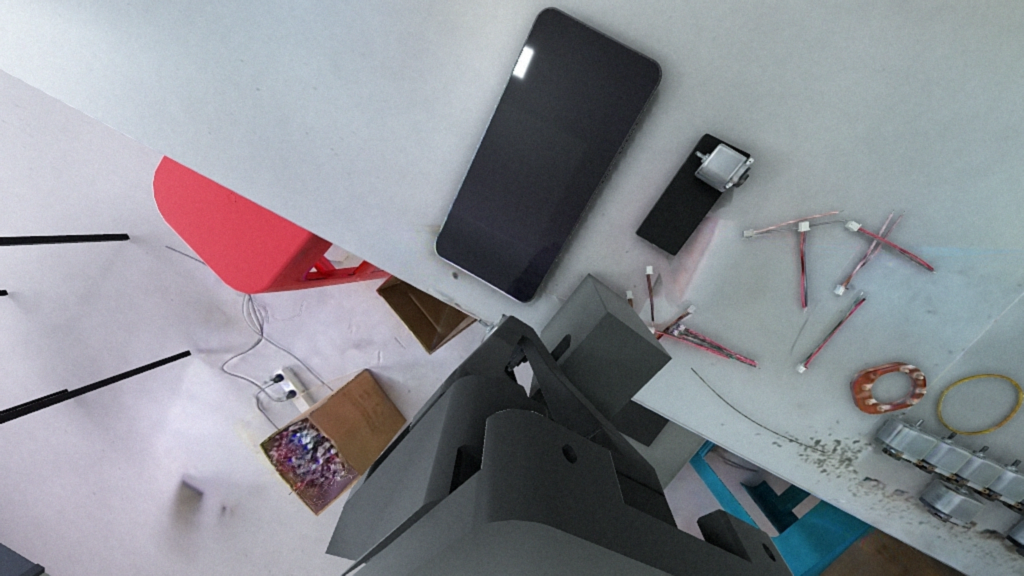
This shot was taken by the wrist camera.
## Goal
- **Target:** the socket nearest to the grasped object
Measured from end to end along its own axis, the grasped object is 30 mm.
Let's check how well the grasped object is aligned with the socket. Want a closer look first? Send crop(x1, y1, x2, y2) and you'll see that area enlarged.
crop(440, 260, 610, 430)
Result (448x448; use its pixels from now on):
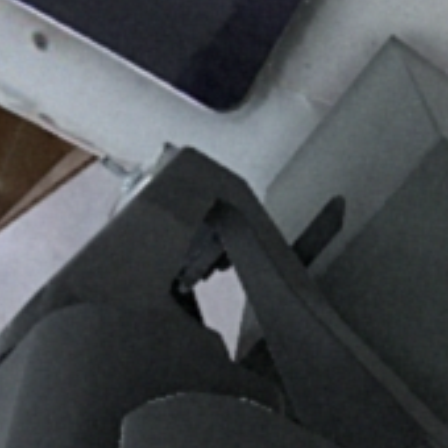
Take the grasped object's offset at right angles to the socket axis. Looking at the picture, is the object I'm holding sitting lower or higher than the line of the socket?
lower
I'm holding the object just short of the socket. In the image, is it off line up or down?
down
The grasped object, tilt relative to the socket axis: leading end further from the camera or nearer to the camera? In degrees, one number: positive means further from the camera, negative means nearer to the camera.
6.9
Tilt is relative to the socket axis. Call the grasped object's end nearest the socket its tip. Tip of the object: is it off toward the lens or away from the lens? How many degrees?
Away from the lens, 6.9°
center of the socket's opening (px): (307, 245)
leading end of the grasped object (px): (234, 254)
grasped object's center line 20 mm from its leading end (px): (148, 191)
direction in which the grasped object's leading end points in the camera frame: [0.79, 0.60, 0.12]
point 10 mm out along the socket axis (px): (264, 213)
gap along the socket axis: 10.2 mm
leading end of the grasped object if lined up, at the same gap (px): (264, 213)
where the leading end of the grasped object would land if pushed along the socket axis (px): (278, 286)
